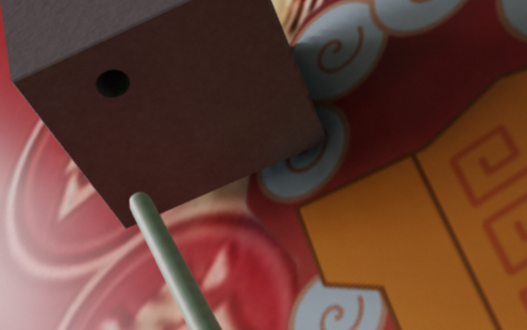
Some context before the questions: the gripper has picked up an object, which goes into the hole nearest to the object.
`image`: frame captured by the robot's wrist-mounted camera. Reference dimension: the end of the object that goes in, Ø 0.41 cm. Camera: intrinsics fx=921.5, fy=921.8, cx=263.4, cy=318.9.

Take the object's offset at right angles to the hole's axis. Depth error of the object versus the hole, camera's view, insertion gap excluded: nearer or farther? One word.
nearer

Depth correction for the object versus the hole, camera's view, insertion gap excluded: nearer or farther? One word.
farther

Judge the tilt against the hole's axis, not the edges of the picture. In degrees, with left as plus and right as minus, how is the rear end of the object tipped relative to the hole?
-10°

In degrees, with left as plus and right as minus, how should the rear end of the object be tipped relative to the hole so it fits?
+10°
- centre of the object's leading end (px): (137, 197)
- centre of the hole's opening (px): (112, 83)
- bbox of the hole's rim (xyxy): [95, 69, 129, 97]
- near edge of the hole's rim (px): (109, 70)
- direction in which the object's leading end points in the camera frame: [-0.42, -0.73, 0.54]
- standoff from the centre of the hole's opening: 33.8 mm
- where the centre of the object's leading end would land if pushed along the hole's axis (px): (107, 69)
